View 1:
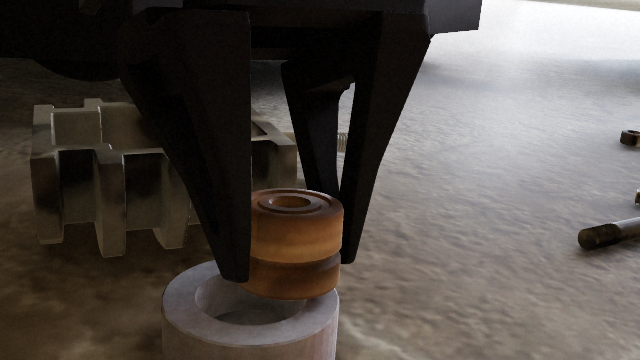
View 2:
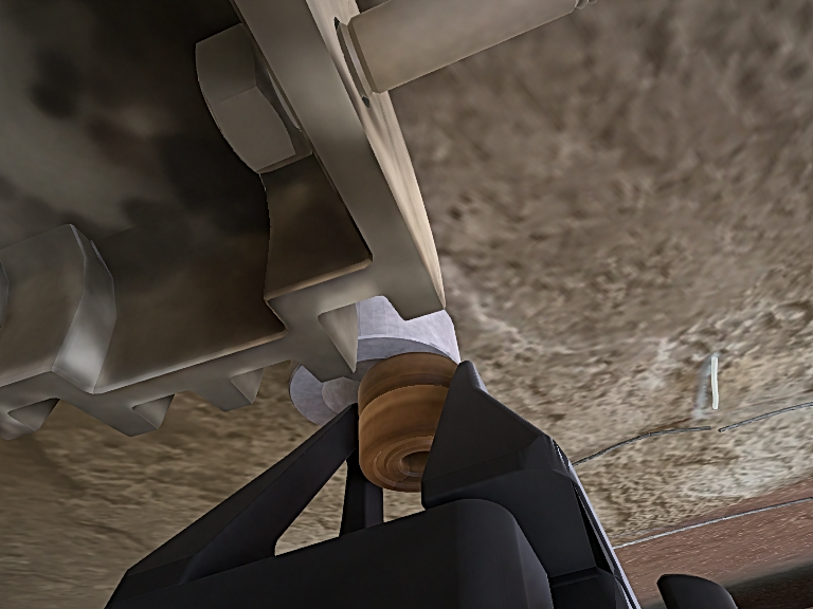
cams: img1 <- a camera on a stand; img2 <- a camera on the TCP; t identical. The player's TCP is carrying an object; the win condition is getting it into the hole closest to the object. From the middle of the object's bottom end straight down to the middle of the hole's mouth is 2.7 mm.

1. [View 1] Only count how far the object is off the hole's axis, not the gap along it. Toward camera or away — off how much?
5.5 mm away from the camera.

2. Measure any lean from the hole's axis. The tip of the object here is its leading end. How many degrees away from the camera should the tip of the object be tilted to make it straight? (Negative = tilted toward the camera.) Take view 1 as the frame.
5°
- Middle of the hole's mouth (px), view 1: (251, 294)
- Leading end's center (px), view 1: (287, 279)
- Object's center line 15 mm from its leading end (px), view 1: (288, 235)
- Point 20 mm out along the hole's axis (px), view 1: (253, 236)
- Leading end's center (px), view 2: (413, 386)
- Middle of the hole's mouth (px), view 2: (377, 392)
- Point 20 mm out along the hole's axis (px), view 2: (381, 450)
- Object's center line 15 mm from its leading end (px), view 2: (418, 428)
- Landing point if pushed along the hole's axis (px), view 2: (412, 379)
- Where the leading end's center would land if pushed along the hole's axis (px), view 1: (286, 287)
